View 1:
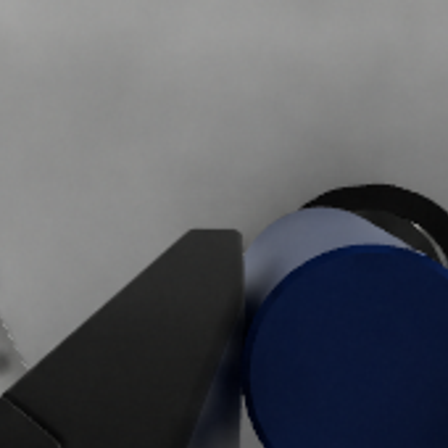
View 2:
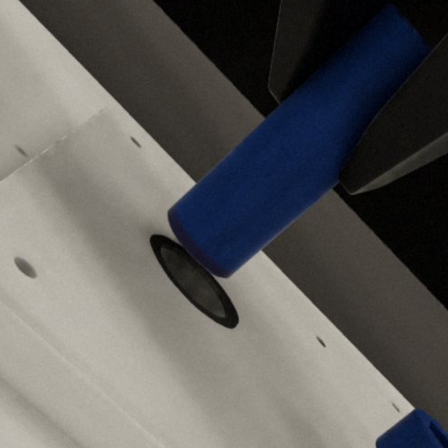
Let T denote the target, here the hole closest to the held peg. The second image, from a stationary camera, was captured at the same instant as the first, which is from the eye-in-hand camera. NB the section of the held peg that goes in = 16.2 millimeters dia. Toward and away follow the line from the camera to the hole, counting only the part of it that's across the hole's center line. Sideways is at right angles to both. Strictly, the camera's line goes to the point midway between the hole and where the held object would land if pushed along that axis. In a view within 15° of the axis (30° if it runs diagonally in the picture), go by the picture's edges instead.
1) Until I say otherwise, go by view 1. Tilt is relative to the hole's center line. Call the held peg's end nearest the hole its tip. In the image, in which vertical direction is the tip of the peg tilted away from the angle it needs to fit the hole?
Up
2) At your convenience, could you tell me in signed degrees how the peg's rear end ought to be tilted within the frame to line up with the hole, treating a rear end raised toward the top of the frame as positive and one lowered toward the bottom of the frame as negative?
+2°
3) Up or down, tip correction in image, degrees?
Down 2°
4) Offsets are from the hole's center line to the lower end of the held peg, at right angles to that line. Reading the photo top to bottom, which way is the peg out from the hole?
Toward the top
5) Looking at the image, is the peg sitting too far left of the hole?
Yes
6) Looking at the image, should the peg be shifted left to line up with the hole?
No
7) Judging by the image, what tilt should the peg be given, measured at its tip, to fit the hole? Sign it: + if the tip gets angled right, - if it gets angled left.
2°
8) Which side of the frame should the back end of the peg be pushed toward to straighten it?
Left
